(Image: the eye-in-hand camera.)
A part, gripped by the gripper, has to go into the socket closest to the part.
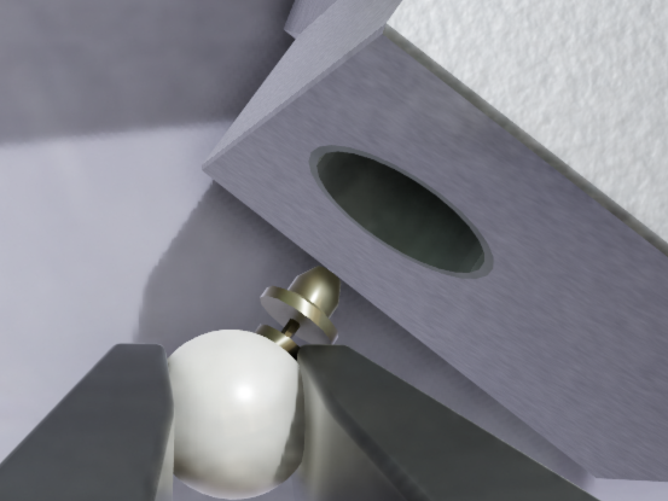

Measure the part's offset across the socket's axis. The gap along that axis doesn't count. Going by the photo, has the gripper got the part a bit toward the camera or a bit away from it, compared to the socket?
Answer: A bit toward the camera, 9.5 mm.

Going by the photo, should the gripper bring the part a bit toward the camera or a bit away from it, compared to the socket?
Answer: A bit away from the camera, 9.5 mm.

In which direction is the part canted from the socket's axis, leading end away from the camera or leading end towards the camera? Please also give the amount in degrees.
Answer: 1° away

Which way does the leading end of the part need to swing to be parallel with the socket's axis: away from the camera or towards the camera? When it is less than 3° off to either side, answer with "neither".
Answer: neither

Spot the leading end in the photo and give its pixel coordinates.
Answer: x=329, y=273

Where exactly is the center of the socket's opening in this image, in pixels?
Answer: x=398, y=213

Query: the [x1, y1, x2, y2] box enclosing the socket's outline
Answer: [317, 152, 484, 272]

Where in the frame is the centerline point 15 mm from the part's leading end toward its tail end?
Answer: x=224, y=423

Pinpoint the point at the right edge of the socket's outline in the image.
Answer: x=480, y=268

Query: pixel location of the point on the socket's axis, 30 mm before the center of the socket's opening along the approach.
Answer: x=206, y=491

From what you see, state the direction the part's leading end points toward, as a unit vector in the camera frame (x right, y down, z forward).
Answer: [0.60, -0.76, 0.27]

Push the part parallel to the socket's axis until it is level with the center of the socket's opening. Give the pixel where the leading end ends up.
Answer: x=403, y=167

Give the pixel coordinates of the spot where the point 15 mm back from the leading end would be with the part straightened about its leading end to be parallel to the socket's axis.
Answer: x=224, y=424
